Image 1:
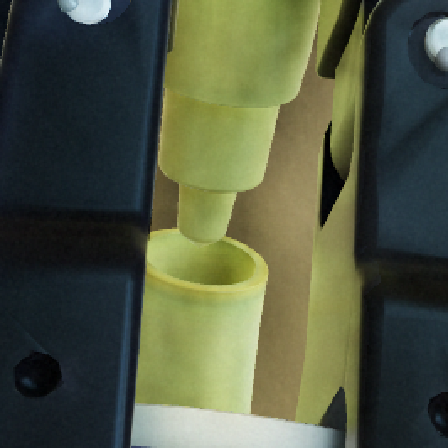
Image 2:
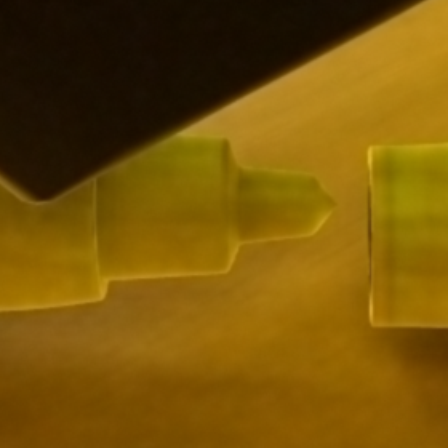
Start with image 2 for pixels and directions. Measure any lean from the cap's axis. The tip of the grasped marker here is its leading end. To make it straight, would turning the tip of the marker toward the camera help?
Yes
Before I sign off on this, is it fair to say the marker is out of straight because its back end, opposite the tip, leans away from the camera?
No
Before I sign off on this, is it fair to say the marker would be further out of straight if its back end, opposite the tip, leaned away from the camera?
No
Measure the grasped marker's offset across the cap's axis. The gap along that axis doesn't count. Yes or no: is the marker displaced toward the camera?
Yes
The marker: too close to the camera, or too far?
Too close
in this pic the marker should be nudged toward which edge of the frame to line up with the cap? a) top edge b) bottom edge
b
